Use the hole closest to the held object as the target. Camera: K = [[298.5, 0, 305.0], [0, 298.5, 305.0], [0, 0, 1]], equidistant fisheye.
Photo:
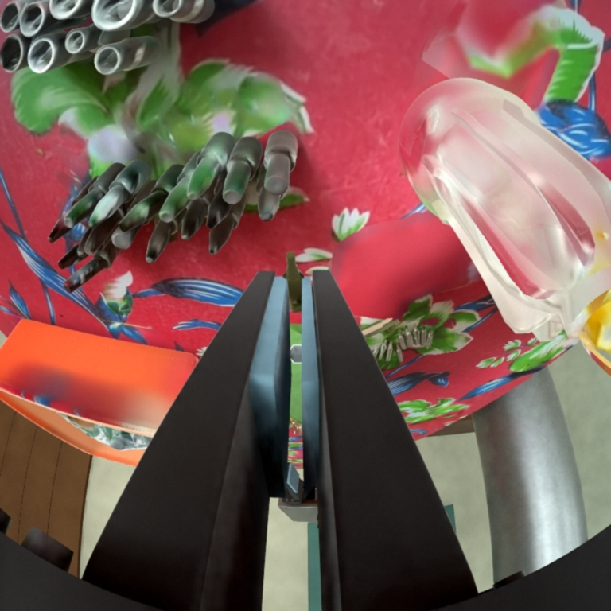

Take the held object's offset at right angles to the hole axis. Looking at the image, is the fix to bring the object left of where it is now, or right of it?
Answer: The fix is to bring it left.
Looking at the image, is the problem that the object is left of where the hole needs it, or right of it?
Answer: It's right of it.
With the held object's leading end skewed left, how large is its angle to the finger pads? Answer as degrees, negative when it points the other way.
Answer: -1.8
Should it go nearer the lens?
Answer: No
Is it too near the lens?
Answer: Yes
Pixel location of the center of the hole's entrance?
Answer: (299, 353)
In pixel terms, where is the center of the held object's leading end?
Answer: (297, 306)
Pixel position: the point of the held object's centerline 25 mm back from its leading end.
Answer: (290, 254)
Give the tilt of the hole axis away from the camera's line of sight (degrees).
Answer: 16.6 deg
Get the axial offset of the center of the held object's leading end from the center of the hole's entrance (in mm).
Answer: 56.1 mm
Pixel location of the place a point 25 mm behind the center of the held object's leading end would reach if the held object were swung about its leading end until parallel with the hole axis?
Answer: (289, 253)
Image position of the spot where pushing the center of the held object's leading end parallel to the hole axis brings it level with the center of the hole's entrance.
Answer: (305, 360)
